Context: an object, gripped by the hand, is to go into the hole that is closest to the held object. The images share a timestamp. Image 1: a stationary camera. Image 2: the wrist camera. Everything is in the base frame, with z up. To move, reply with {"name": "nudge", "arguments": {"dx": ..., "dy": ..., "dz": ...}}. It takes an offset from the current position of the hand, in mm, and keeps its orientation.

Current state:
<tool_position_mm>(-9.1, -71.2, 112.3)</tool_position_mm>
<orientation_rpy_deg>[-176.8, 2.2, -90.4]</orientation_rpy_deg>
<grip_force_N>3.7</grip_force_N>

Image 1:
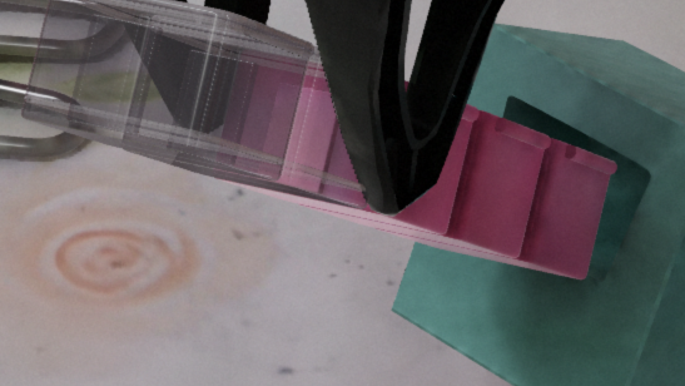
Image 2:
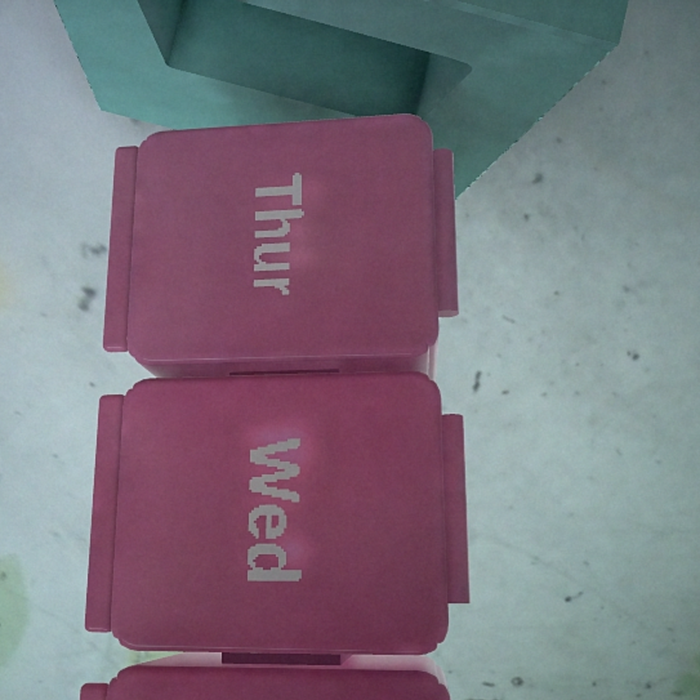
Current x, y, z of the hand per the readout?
(-9.1, -71.2, 112.3)
